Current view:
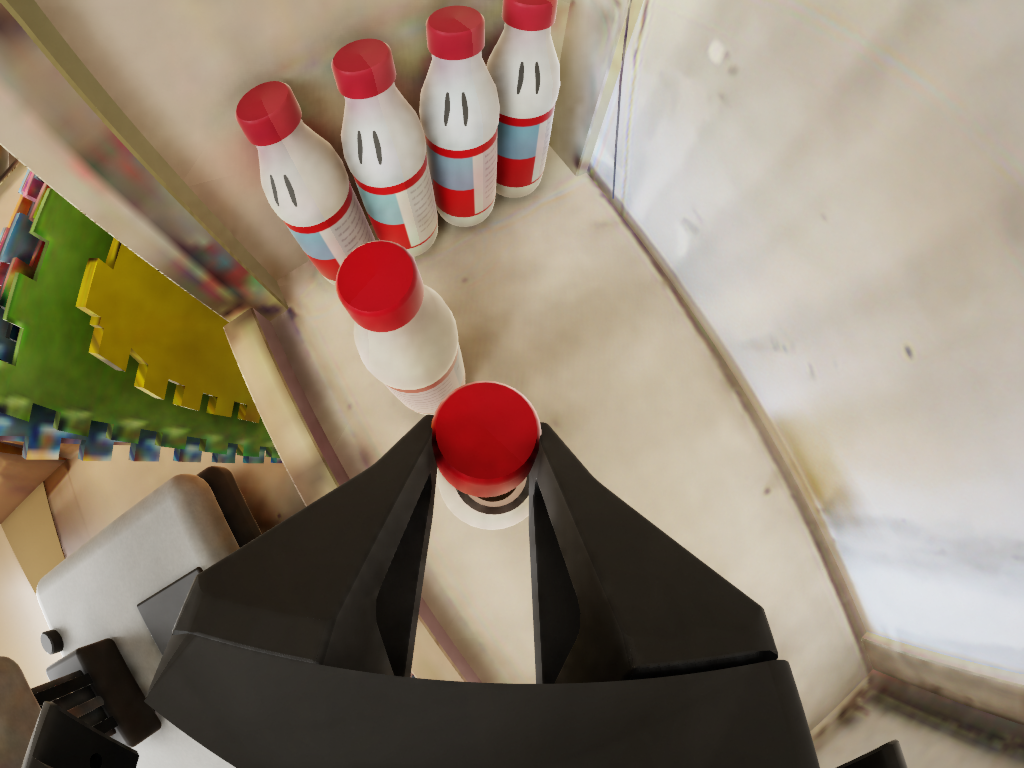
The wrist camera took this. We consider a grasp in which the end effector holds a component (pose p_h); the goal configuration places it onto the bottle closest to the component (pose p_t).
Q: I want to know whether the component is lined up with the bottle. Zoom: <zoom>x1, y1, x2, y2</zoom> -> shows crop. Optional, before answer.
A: <zoom>350, 330, 560, 540</zoom>
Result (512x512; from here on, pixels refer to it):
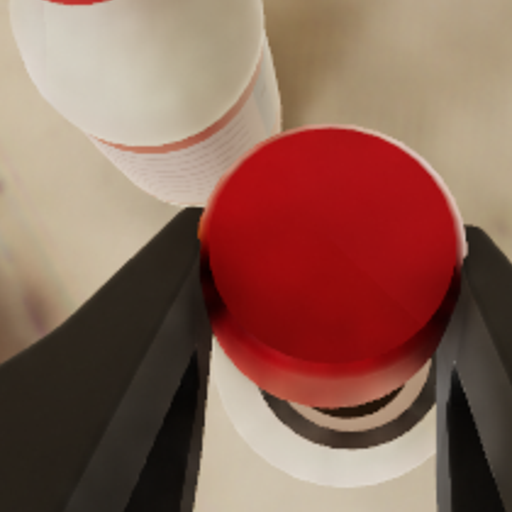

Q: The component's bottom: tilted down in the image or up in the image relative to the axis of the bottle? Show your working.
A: Bottom at [328, 286]
10 mm back along its center line: [331, 256]
If it were straight, that would be at [328, 278]
The difference has a component of 22.3 px up in the image
At about 10.75 px/mm, that's 22.3 / 10.75 = 2.1 mm
Its tail end leans asin(2.1 / 10) = 12° that way, so its bottom points down in the image
Answer: down

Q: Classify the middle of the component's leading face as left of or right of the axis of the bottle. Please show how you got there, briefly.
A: Bottom at [328, 286], bottle at [350, 350]
Gap along the axis ≈ 6.4 mm
Pushed straight on, it lands at [329, 290]
Its miss has a component of 21.9 px left
Scale that way ≈ 9.43 px/mm
Offset = 21.9 / 9.43 = 2.3 mm
Answer: left

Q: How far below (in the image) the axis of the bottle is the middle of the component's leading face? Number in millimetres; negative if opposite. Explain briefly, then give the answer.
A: Bottom at [328, 286], bottle at [350, 350]
Gap along the axis ≈ 6.4 mm
Pushed straight on, it lands at [329, 290]
Its miss has a component of 60.0 px up in the image
Scale that way ≈ 9.38 px/mm
Offset = 60.0 / 9.38 = 6.4 mm
Answer: -6.4

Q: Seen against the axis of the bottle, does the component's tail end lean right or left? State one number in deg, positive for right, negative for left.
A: 1

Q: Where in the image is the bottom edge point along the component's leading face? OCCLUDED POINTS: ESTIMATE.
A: [328, 409]

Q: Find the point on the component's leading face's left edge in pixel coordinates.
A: [204, 283]

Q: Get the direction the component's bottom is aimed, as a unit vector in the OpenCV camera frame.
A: [-0.08, 0.40, 0.91]

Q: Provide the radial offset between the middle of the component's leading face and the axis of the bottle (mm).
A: 6.8 mm

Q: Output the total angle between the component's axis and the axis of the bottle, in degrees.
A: 12°
